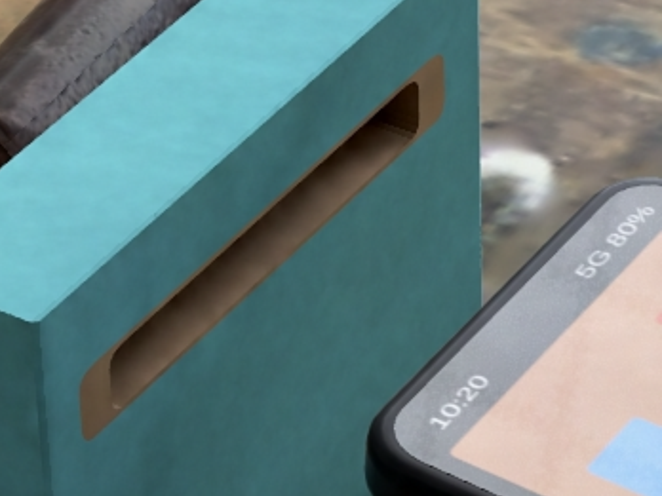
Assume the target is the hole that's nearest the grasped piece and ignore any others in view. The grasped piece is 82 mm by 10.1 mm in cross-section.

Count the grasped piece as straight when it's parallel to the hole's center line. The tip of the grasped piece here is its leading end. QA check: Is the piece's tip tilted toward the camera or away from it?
The tip is tilted 4° toward the camera.

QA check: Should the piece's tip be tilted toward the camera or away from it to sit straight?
The tip should be tilted 4° away from the camera.

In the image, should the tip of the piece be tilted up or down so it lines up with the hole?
down
